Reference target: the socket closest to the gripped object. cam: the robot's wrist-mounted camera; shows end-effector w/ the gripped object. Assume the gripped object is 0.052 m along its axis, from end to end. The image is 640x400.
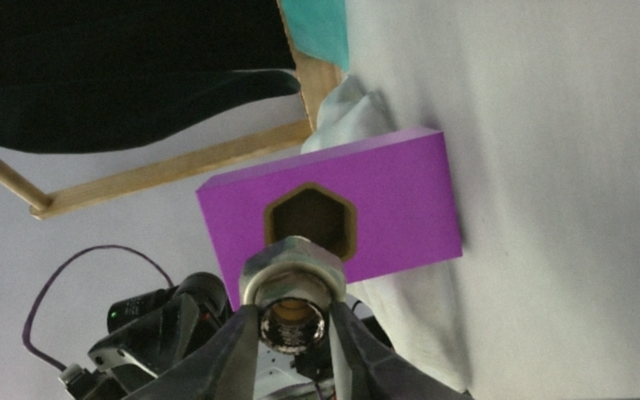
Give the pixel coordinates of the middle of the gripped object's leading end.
(295, 253)
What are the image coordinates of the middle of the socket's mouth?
(310, 232)
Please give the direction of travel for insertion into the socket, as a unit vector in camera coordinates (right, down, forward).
[-0.06, -0.24, 0.97]
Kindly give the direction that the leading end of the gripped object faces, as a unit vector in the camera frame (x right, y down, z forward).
[-0.04, -0.36, 0.93]
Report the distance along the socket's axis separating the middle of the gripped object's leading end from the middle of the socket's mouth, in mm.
27.2 mm
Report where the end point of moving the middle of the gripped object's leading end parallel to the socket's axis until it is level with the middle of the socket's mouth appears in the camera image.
(295, 235)
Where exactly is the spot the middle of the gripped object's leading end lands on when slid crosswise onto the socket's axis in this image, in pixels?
(312, 250)
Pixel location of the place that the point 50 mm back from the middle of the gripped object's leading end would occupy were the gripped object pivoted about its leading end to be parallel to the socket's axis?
(294, 306)
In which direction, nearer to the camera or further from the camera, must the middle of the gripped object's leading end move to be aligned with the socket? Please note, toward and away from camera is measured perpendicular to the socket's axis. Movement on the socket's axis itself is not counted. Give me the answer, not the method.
Nearer
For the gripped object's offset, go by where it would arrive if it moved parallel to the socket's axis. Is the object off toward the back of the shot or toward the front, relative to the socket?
Toward the back
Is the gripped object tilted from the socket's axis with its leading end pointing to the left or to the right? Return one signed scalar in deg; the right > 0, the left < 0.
1
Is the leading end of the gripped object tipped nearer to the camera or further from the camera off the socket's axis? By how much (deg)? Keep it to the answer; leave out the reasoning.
Nearer, 7°
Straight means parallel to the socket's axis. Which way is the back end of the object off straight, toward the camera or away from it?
Away from the camera, by 7°.
